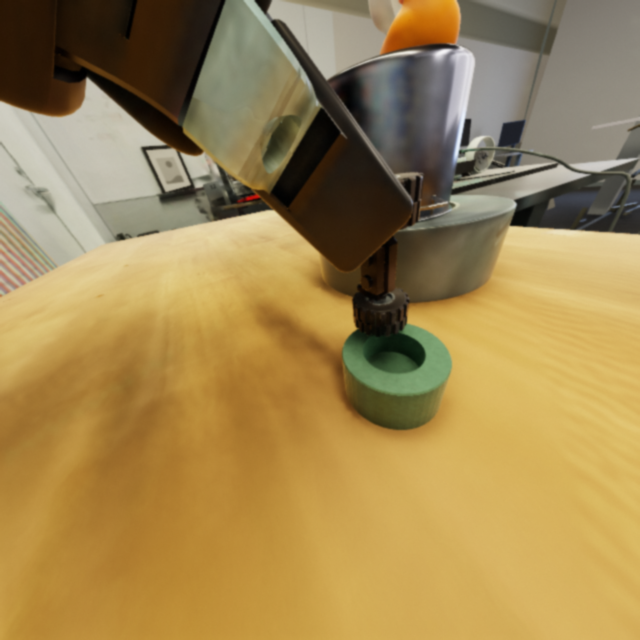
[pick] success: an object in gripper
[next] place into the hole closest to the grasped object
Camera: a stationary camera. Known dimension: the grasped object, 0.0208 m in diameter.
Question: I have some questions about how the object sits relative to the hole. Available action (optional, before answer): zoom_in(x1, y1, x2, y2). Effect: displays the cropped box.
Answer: zoom_in(270, 240, 460, 430)
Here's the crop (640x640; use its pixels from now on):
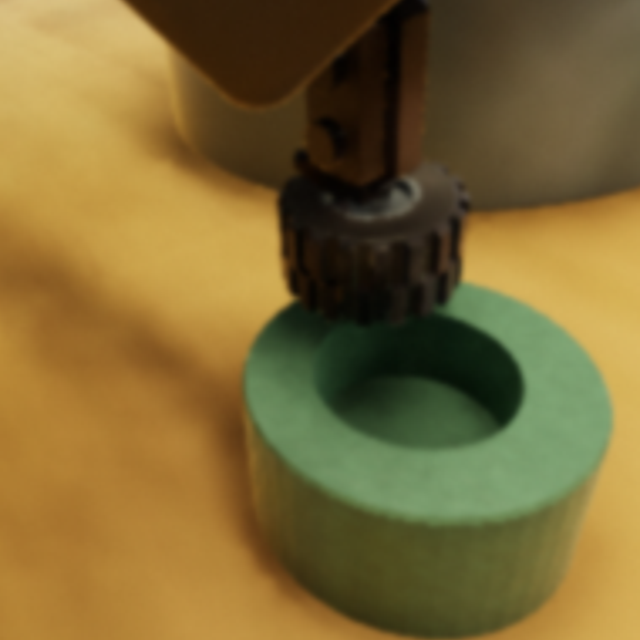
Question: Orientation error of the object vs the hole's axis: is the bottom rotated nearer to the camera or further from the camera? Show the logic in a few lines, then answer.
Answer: If it were straight, the object would be seen about 55° from end-on
It's seen about 52° from end-on
Its top leans 55 - 52 = 3° nearer to the camera, so its bottom points further from the camera
Final answer: further
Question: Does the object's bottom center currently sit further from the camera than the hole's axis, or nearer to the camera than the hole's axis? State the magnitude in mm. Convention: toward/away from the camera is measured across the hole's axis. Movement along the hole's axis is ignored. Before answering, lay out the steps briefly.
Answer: Bottom at (368, 272), hole at (413, 371)
Gap along the axis ≈ 4.4 mm
Pushed straight in, it lands at (367, 301)
Its miss has a component of 66.2 px further from the camera
Scale that way ≈ 5.48 px/mm
Offset = 66.2 / 5.48 = 12.1 mm
Final answer: further, 12.1 mm
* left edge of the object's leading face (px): (283, 269)
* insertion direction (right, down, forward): [0.14, 0.82, 0.56]
